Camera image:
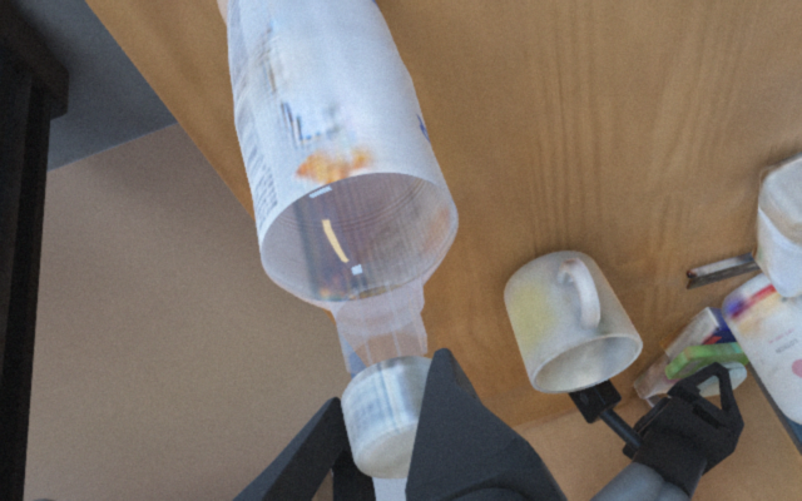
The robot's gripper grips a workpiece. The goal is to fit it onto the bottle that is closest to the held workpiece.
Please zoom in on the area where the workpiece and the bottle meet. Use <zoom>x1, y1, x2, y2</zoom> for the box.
<zoom>310, 281, 530, 501</zoom>
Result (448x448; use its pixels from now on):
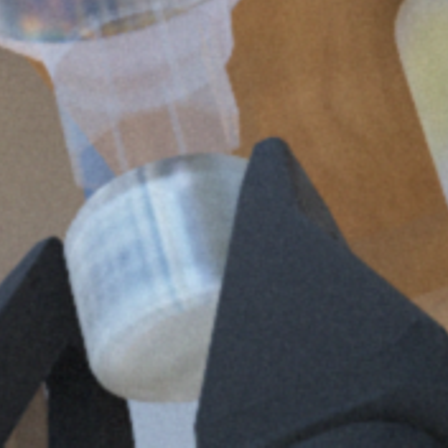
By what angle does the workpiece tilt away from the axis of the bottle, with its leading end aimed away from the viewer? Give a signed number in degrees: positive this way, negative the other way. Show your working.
Leading end at [174, 214]
10 mm back along its center line: [192, 281]
If it were straight, that would be at [193, 285]
The difference has a component of 3.8 px toward the viewer
At about 3.18 px/mm, that's 3.8 / 3.18 = 1.2 mm
Its tail end leans asin(1.2 / 10) = 7° that way, so its leading end points away from the viewer
So: 7
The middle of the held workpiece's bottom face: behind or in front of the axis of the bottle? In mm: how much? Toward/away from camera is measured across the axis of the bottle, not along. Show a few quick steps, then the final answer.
Leading end at [174, 214], bottle at [156, 150]
Gap along the axis ≈ 8.7 mm
Pushed straight on, it lands at [159, 155]
Its miss has a component of 5.7 px away from the viewer
Scale that way ≈ 3.58 px/mm
Offset = 5.7 / 3.58 = 1.6 mm
So: Behind, 1.6 mm
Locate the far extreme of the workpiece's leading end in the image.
[188, 266]
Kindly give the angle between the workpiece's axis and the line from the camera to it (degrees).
58 degrees
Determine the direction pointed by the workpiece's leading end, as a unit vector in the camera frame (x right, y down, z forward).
[-0.23, -0.70, 0.67]
